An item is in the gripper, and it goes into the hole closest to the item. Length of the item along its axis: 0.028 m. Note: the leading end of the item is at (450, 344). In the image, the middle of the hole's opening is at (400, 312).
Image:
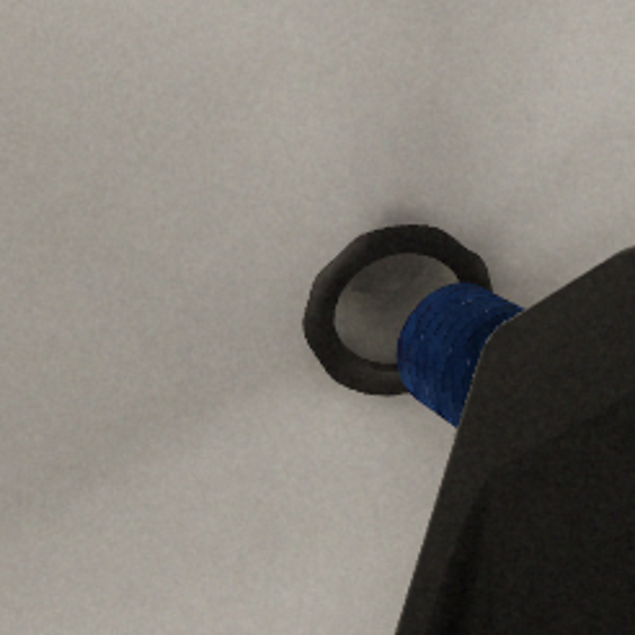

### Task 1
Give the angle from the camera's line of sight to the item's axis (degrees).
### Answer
28

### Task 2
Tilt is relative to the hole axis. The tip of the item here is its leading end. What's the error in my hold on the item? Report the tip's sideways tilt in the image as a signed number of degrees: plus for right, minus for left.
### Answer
-18°

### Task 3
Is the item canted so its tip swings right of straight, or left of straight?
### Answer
Left

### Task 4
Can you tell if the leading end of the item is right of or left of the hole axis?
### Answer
right

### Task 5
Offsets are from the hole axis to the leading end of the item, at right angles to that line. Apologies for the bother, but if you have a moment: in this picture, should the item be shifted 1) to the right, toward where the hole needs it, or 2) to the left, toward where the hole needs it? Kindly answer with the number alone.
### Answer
2

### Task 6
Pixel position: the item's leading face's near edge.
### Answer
(428, 288)

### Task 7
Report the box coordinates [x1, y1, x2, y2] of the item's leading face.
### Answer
[392, 279, 506, 409]

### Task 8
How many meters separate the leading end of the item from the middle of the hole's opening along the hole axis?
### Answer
0.0037 m

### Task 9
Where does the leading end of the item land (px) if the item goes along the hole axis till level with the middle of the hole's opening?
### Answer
(440, 313)

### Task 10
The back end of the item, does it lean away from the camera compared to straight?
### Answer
No

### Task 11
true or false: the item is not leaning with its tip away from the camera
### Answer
false

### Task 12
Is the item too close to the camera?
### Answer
No.

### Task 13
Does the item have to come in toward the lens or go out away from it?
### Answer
in

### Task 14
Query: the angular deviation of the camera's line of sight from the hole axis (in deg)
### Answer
33

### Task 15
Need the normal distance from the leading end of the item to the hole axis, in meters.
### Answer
0.0027

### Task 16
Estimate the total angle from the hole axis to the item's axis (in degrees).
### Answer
22
